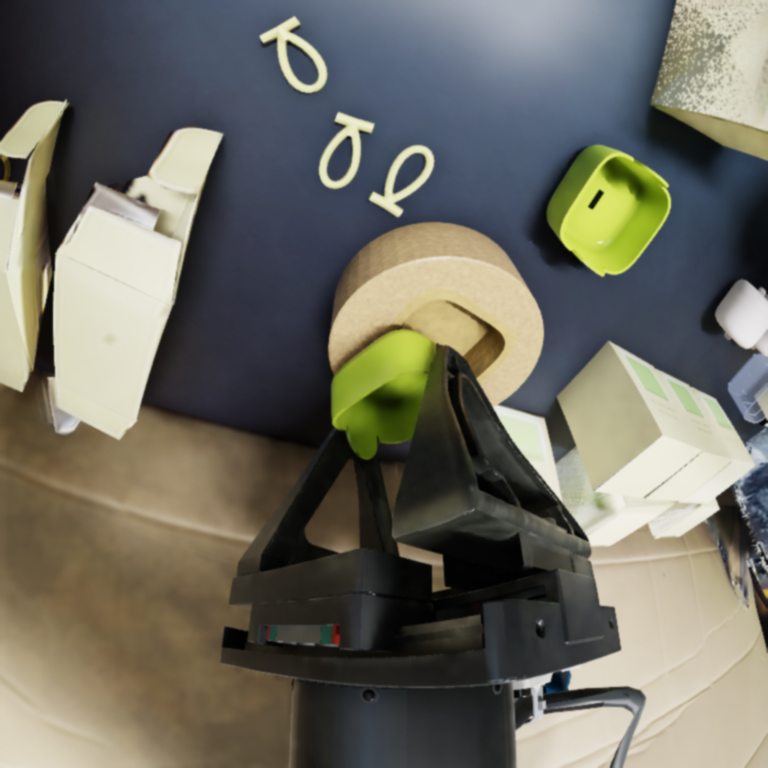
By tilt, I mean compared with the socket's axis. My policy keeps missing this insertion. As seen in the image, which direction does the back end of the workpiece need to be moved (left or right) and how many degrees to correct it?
Left, 5 degrees

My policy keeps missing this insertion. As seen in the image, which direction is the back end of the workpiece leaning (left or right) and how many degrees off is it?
Right, 5 degrees

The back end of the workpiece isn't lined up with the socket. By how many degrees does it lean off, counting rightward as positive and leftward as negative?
+5°

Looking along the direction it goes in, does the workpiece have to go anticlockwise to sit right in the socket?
Yes

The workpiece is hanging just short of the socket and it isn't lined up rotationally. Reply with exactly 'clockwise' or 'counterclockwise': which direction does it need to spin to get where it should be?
counterclockwise

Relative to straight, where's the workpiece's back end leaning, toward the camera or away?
It's leaning away from the camera.

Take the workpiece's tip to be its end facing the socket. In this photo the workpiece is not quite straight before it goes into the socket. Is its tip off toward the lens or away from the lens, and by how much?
Toward the lens, 12°

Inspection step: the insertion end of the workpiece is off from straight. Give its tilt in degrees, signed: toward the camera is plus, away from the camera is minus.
12°

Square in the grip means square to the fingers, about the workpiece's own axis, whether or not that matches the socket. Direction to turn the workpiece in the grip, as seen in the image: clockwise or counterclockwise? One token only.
counterclockwise

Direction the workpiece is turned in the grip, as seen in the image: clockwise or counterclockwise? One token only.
clockwise

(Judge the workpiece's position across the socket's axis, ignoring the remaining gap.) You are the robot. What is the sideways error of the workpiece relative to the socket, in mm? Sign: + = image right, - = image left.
-19 mm

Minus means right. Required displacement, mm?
-19 mm
